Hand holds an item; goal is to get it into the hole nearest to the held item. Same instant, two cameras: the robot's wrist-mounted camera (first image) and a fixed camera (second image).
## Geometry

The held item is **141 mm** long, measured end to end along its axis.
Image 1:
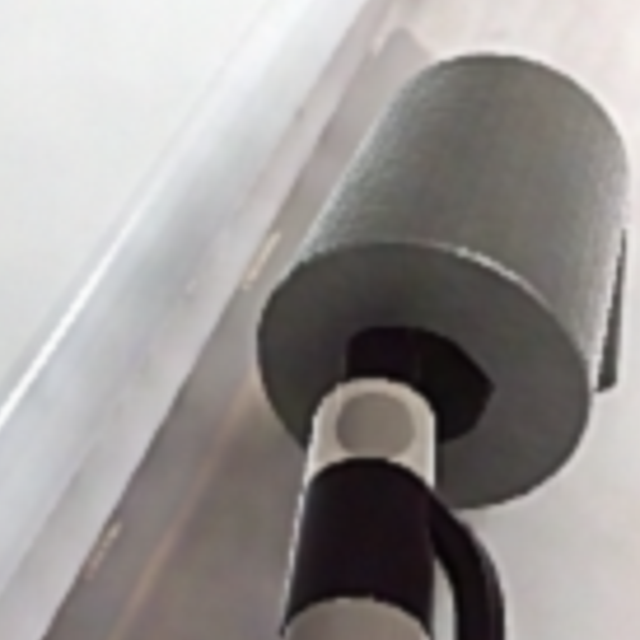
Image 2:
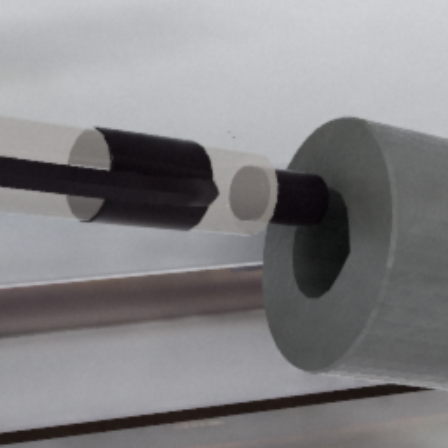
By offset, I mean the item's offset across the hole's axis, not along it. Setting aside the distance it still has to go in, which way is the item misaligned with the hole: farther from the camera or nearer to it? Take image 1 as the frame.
Nearer
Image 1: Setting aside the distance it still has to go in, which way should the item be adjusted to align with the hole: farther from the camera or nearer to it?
Farther
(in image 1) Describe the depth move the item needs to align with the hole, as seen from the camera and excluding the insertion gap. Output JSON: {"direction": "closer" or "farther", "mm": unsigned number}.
{"direction": "farther", "mm": 3.4}
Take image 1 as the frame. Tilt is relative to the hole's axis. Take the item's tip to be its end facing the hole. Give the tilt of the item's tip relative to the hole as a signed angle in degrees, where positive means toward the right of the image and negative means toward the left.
-11°
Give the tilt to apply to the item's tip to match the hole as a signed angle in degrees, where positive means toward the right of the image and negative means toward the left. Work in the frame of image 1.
+11°
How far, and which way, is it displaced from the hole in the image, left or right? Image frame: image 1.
4.5 mm left
